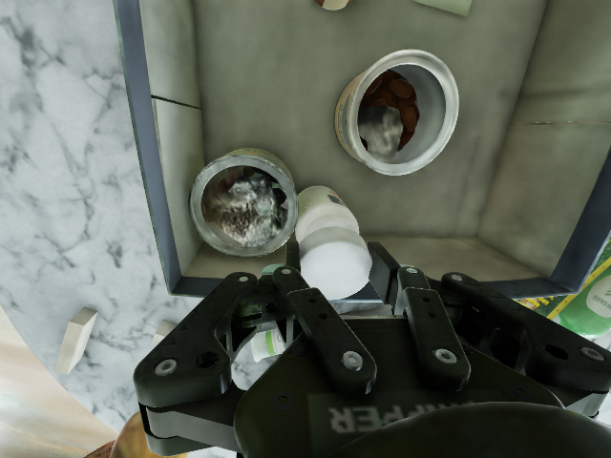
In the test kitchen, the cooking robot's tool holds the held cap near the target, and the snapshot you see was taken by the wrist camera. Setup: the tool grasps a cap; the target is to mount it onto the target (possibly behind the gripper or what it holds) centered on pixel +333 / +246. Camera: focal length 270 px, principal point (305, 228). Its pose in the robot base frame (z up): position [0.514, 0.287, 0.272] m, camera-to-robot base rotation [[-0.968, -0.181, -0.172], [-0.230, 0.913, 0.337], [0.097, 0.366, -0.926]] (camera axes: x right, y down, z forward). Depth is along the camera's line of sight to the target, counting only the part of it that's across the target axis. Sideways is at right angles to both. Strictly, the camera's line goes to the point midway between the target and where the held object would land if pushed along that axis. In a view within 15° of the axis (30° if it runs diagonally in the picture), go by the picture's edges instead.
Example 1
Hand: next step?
Tilt the cap's rear end 6° right and 10° towards the camera, pivoting on its leading end. Move the cap 4 mm right and 7 mm away from the camera. Then push it straight on.
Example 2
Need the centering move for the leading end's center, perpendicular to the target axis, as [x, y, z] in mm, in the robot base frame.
[-7.4, 3.0, 0.0]
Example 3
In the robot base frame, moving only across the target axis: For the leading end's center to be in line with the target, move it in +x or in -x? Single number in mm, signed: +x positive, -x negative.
-7
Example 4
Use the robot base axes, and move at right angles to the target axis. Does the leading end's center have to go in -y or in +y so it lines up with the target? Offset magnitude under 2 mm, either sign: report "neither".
+y
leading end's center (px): (330, 256)
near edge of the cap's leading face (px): (317, 228)
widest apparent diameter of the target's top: 56 px
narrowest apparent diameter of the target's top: 49 px
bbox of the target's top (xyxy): [305, 221, 360, 270]
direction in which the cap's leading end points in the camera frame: [-0.06, -0.54, 0.84]
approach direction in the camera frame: [-0.10, -0.37, 0.93]
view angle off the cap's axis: 40°
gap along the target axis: 25 mm
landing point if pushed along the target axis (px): (324, 241)
